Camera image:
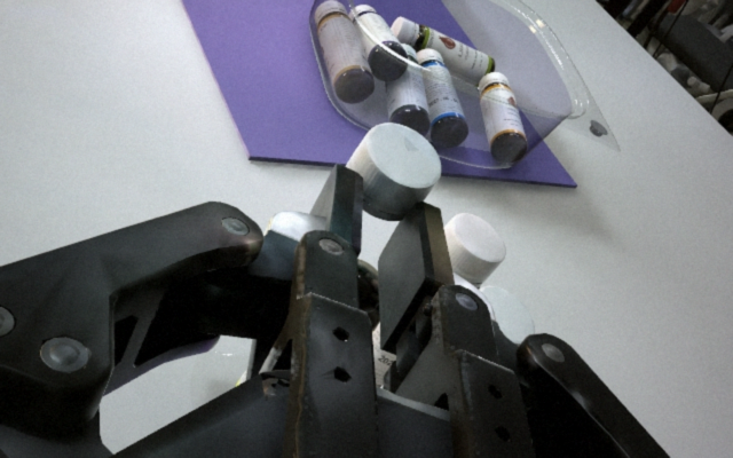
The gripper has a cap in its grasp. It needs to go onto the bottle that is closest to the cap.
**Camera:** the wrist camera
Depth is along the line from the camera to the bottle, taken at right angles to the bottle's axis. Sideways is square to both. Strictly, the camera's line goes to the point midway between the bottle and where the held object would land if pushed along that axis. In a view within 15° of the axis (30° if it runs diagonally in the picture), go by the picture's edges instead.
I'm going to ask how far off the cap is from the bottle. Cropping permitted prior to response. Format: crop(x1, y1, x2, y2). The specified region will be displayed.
crop(220, 100, 500, 380)
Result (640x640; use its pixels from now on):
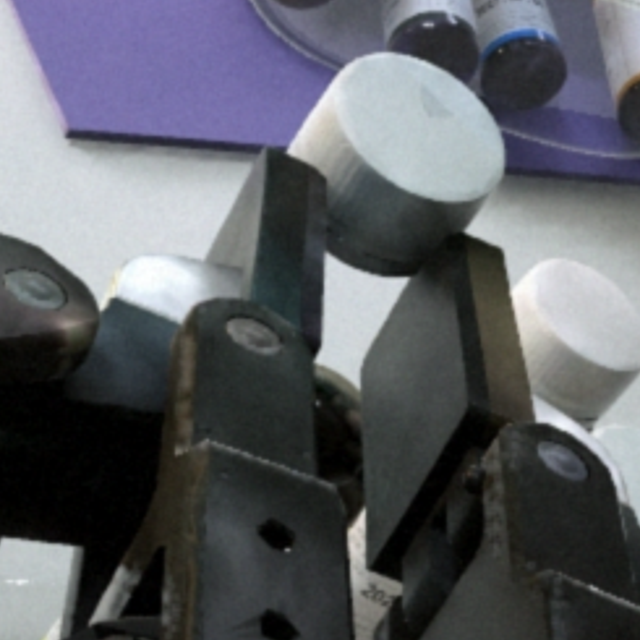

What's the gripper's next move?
Tilt the cap's back end 9 degrees away from the camera, pivoting on its lower end. Move the cap 10.5 mm right and 2.3 mm towards the camera. Then slide it straight on.

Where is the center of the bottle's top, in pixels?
(322, 411)

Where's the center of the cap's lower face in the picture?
(367, 201)

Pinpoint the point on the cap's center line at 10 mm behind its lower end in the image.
(406, 146)

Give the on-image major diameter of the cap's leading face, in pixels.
189

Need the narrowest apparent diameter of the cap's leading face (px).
128

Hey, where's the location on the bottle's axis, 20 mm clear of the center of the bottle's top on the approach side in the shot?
(404, 306)

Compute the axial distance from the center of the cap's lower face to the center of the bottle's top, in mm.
27.1

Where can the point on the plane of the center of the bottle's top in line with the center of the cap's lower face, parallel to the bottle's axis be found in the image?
(260, 350)
